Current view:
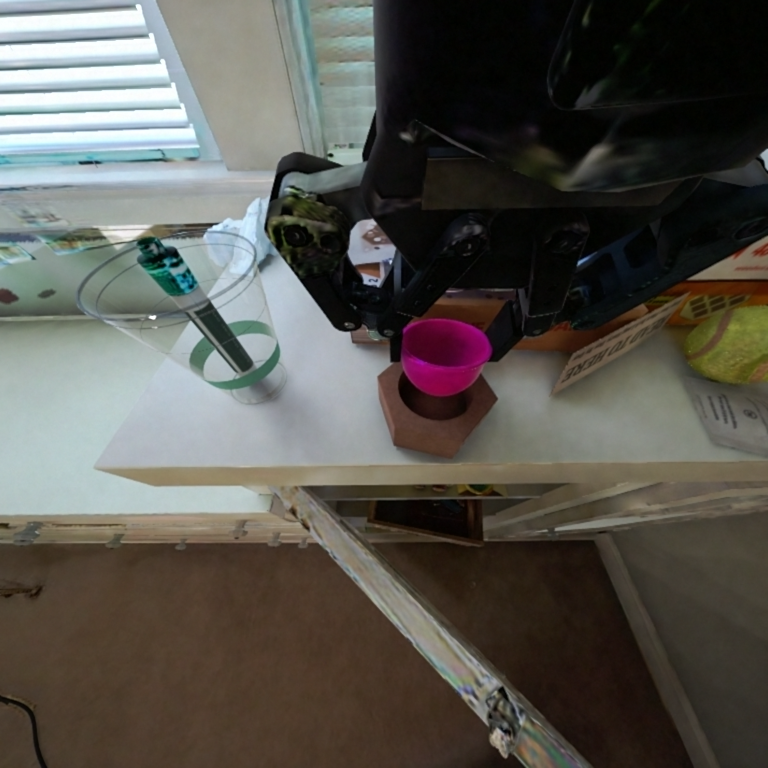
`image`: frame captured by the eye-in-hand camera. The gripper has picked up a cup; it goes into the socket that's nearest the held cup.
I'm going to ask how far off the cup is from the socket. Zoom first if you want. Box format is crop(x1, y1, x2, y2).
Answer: crop(370, 320, 500, 450)
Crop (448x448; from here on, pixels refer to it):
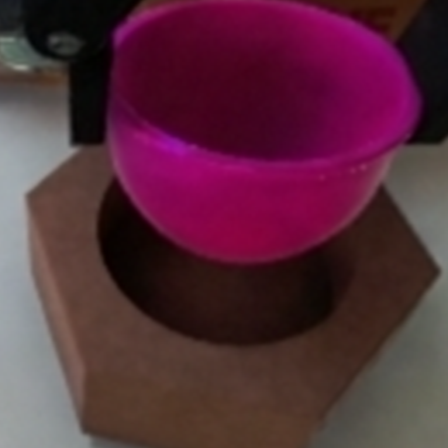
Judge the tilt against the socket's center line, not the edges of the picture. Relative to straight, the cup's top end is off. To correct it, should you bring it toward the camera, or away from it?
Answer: toward
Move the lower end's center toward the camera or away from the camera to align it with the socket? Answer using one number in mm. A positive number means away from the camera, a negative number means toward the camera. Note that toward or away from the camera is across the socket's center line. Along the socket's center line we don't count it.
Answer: -3.4
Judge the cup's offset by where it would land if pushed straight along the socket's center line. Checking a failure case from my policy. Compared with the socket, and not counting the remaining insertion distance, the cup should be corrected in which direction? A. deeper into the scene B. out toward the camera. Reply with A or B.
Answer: B
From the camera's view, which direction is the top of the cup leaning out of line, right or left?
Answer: Left
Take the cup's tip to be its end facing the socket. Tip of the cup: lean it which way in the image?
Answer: Left
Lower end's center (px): (230, 208)
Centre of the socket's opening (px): (225, 230)
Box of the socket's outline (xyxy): [96, 132, 358, 346]
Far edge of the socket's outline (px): (250, 136)
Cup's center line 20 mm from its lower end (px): (244, 133)
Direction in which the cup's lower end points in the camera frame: [0.01, 0.74, 0.67]
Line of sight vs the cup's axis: 49°
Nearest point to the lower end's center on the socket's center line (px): (228, 220)
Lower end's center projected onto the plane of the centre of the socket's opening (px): (228, 218)
